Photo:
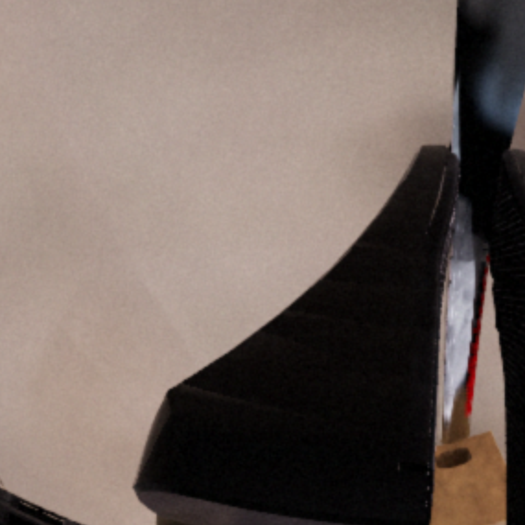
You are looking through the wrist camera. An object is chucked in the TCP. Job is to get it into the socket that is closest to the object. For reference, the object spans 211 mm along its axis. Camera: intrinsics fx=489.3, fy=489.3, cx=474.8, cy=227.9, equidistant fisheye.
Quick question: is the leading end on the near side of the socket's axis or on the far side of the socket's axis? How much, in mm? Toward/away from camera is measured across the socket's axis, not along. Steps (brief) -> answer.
Leading end at (454, 439), socket at (453, 458)
Gap along the axis ≈ 13.8 mm
Pushed straight in, it lands at (453, 454)
Its miss has a component of 4.3 px to the far side
Scale that way ≈ 2.31 px/mm
Offset = 4.3 / 2.31 = 1.9 mm
Final answer: Far side, 1.9 mm
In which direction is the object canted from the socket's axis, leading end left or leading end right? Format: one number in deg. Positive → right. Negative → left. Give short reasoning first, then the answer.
Leading end at (454, 439)
50 mm back along its center line: (460, 363)
If it were straight, that would be at (459, 362)
The difference has a component of 1.8 px right
At about 3.58 px/mm, that's 1.8 / 3.58 = 0.5 mm
Its tail end leans asin(0.5 / 50) = 1° that way, so its leading end points left
Final answer: -1
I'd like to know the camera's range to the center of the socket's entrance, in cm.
19.4 cm
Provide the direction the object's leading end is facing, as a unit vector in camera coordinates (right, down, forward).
[-0.07, 0.76, 0.64]
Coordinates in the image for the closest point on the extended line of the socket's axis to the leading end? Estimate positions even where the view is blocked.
(454, 443)
